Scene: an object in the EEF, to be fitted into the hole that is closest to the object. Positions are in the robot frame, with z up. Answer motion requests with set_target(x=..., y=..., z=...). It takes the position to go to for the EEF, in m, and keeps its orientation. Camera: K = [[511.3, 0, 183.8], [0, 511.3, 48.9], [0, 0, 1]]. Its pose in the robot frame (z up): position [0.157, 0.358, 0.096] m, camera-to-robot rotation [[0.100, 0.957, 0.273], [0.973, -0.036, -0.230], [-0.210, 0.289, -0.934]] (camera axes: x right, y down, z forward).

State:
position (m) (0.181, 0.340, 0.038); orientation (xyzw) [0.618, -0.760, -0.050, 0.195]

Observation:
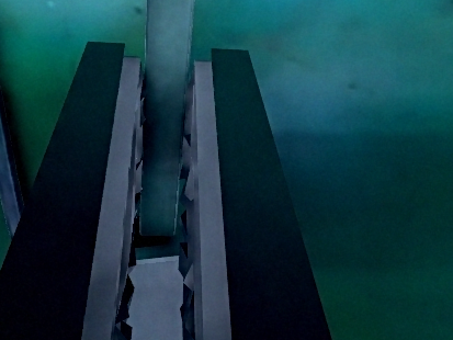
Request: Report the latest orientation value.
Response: [0.618, -0.760, -0.050, 0.195]
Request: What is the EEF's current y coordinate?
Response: 0.340 m
